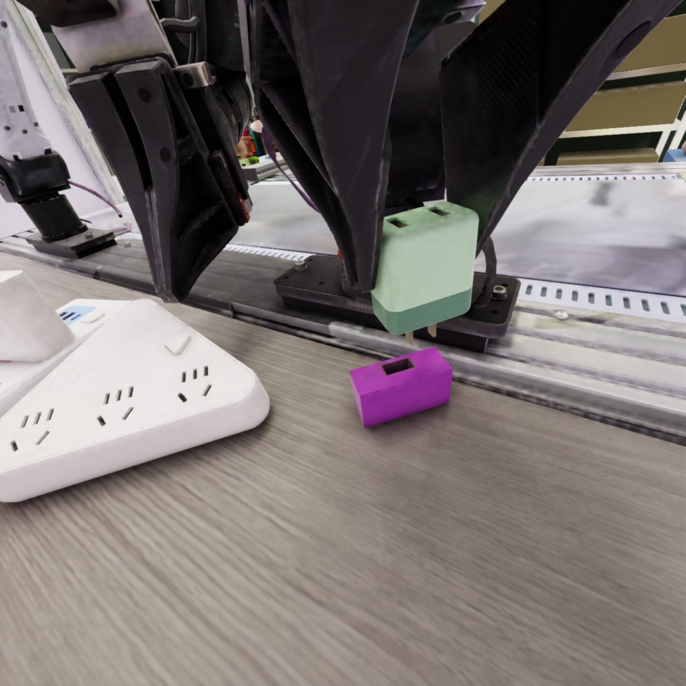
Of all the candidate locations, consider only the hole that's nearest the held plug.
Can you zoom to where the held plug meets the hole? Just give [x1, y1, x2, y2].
[300, 230, 500, 430]
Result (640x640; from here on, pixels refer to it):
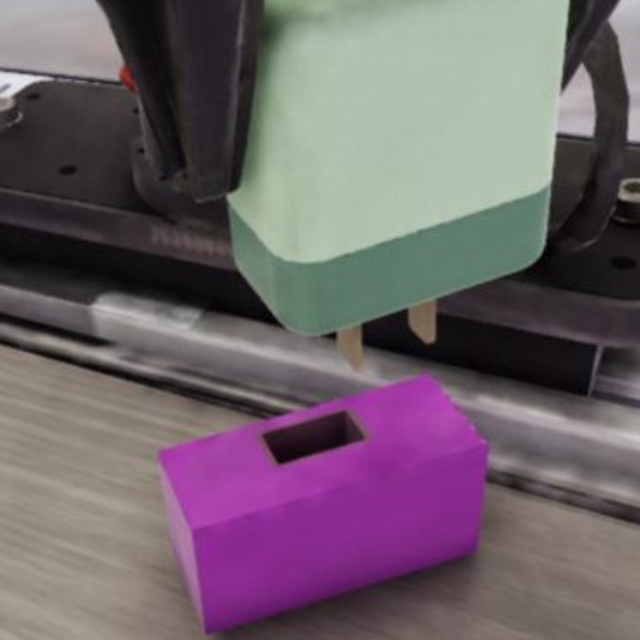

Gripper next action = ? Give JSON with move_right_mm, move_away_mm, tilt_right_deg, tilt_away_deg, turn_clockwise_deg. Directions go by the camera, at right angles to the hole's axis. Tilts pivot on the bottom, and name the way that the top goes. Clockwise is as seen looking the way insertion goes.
{"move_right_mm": -12.0, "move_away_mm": 0.2, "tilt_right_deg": 2, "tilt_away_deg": 0, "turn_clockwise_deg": 2}

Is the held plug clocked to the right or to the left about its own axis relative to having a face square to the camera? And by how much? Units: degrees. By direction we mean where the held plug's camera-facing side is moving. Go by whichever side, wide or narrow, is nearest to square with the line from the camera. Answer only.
right, 28°

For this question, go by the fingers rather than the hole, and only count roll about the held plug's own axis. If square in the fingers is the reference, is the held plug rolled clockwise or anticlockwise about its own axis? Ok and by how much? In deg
0°
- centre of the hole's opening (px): (312, 436)
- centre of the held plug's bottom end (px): (386, 347)
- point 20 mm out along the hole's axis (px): (310, 346)
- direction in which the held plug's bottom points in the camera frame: [0.16, 0.78, 0.61]

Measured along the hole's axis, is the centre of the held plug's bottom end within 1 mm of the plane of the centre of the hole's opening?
no
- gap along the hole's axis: 2.00 cm
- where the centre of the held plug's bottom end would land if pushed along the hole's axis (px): (383, 438)
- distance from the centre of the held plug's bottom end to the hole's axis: 1.20 cm
